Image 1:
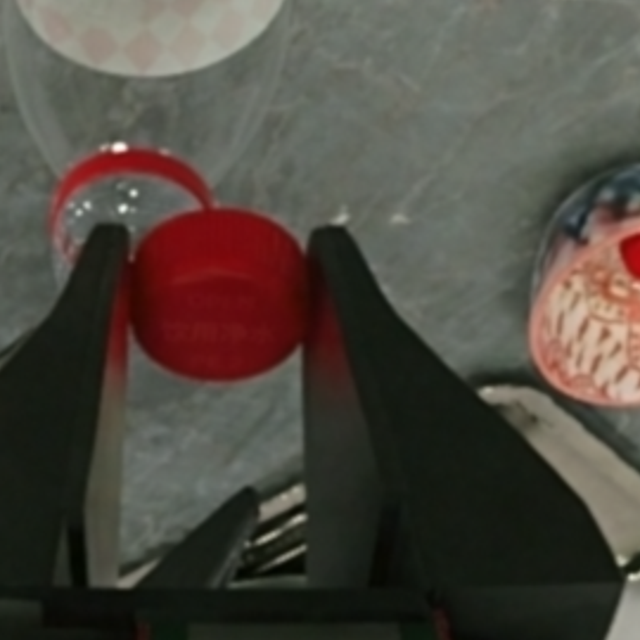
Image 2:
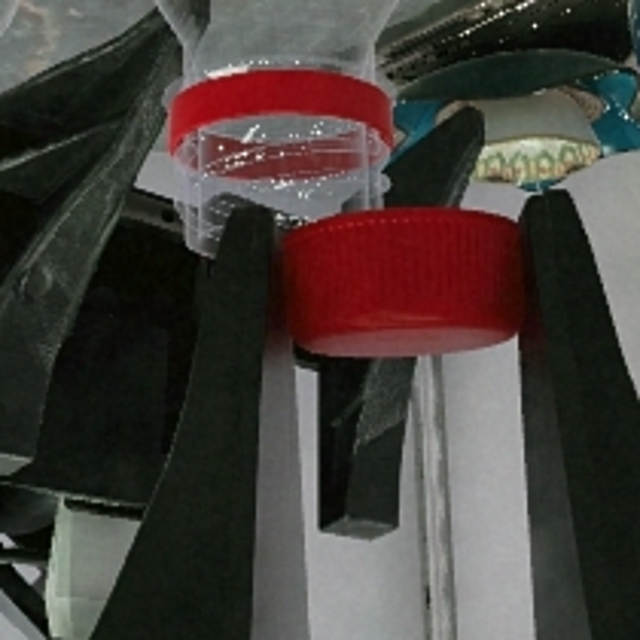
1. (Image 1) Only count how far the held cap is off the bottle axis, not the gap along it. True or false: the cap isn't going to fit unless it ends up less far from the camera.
False
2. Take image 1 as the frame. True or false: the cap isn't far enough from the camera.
True
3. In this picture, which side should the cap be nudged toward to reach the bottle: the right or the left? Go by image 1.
It should be nudged toward the left.
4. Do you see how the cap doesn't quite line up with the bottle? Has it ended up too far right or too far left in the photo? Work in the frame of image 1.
It's ended up too far right.
